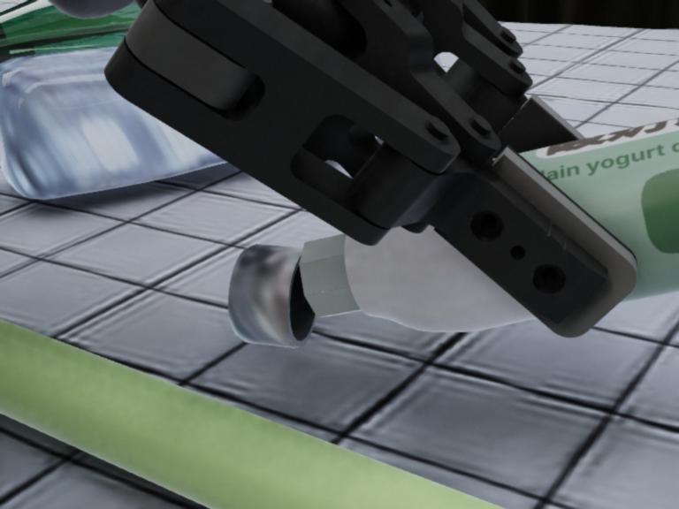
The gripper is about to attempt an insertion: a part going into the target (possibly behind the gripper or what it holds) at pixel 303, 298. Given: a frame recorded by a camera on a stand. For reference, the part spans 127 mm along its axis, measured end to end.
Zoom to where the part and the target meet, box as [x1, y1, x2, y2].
[260, 140, 500, 380]
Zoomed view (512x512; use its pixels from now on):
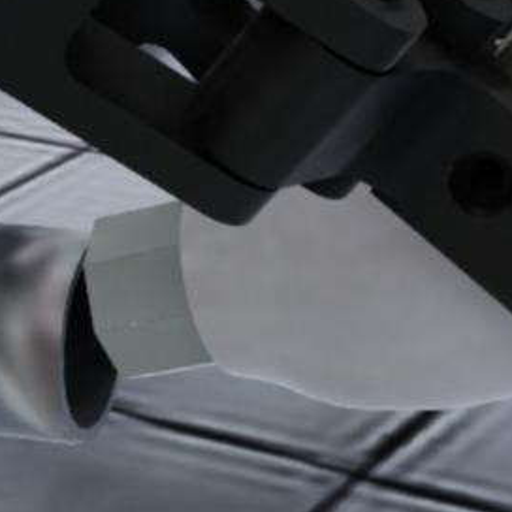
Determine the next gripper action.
Tilt the part's tail end 15° down in the image and 7° farther from the camera, pivoting on its leading end. Shift the part 4.9 mm down in the image and 2.9 mm farther from the camera. Then slide it straight in.
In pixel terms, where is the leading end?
(121, 298)
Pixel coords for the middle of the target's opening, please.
(93, 338)
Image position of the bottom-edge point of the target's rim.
(84, 429)
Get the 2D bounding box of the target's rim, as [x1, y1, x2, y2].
[63, 247, 121, 429]
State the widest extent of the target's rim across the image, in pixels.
182 px
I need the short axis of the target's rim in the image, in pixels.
55 px
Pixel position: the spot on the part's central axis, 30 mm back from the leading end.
(365, 249)
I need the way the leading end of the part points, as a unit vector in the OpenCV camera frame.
[-0.91, 0.19, 0.36]
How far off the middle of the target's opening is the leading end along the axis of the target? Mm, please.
3.8 mm
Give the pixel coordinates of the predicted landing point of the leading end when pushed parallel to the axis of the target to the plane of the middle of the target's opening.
(90, 295)
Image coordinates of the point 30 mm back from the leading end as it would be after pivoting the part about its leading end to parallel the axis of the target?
(375, 322)
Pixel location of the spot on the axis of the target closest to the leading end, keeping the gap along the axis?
(124, 341)
